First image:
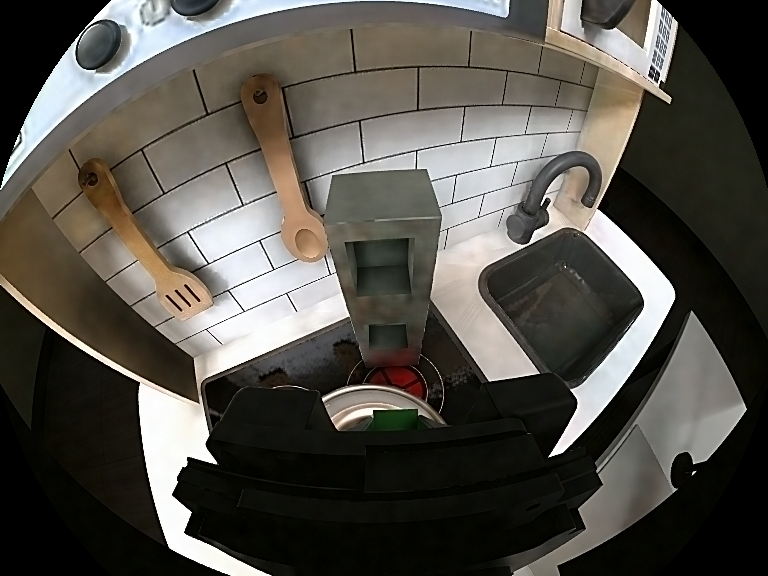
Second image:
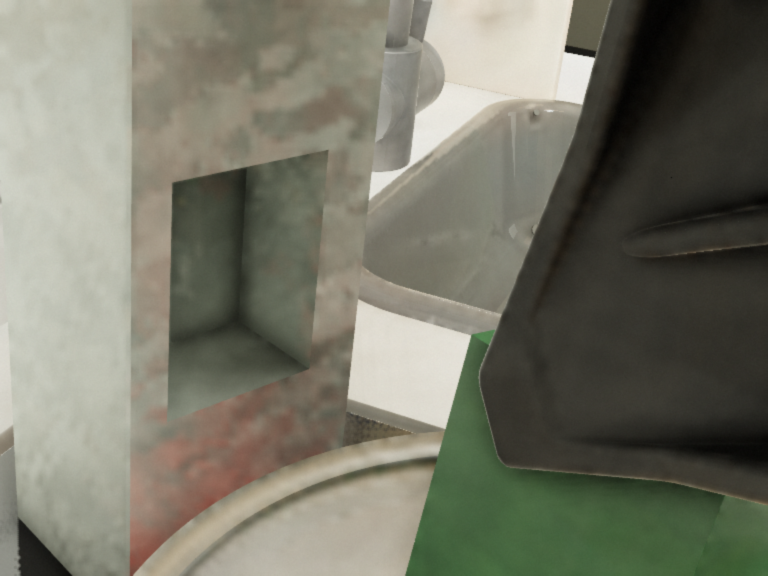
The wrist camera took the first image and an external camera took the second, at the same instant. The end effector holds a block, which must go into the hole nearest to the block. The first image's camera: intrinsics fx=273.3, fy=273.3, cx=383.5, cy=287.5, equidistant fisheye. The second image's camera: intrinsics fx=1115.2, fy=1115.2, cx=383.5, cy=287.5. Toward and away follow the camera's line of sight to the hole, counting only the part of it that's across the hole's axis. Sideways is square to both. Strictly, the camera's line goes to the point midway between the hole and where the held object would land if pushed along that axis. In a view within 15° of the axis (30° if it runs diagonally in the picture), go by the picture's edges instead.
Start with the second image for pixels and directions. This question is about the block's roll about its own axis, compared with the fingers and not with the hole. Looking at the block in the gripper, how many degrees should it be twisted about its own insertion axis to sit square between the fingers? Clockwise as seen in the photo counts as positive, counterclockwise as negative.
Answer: -6.9°

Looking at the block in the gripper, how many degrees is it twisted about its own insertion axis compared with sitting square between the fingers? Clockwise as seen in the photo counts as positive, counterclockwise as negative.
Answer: 6.9°

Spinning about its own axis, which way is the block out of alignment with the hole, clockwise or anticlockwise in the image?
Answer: It's out clockwise.

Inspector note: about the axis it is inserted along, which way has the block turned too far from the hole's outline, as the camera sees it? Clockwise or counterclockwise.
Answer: clockwise

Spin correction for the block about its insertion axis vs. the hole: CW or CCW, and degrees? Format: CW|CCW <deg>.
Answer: CCW 7.8
